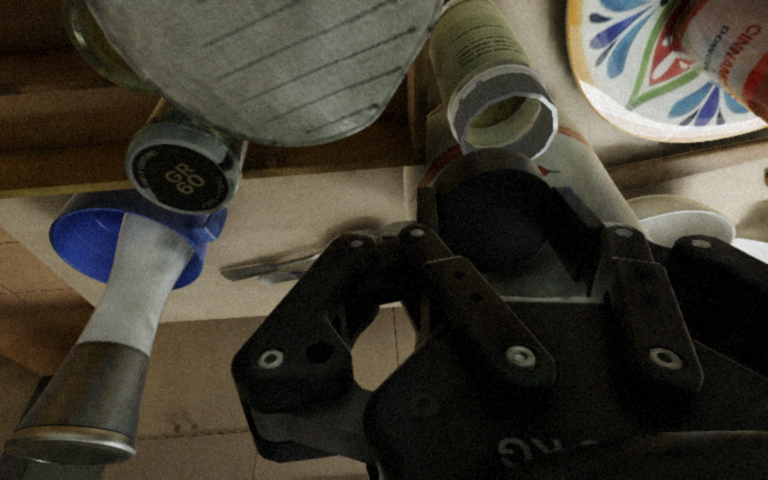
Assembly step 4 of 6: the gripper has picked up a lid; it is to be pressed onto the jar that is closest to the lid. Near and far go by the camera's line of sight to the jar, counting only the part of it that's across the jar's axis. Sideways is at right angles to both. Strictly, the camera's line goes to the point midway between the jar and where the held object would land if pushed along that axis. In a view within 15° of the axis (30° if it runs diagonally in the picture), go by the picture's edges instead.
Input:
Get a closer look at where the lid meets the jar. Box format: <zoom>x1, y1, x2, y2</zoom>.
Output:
<zoom>320, 0, 600, 280</zoom>
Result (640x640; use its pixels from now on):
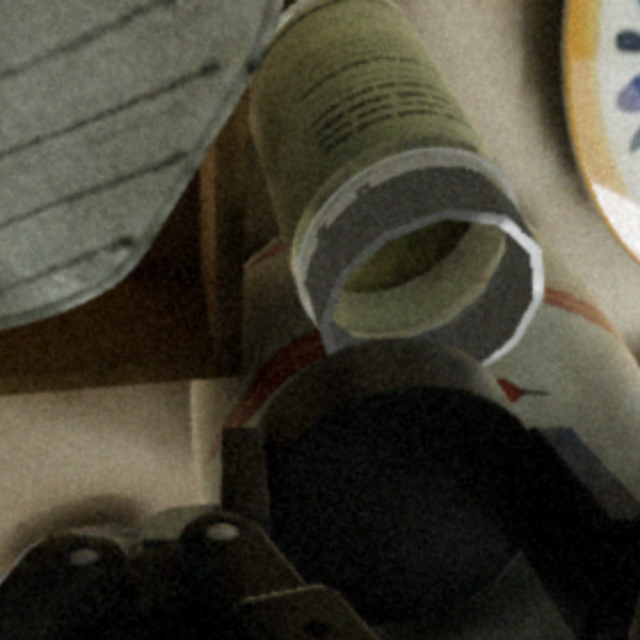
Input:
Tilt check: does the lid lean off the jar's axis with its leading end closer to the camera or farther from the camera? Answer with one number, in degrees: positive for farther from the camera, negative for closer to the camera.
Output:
15
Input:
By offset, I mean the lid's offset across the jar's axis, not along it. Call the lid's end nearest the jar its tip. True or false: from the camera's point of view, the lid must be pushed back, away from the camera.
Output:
False
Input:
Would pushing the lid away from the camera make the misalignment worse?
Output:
Yes
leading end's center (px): [376, 461]
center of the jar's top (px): [432, 313]
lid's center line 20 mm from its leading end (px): [399, 519]
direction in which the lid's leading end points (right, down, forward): [0.01, -0.57, 0.82]
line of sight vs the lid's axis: 32°
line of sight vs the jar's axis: 40°
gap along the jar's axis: 27.1 mm
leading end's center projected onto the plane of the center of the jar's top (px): [347, 370]
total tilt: 15°
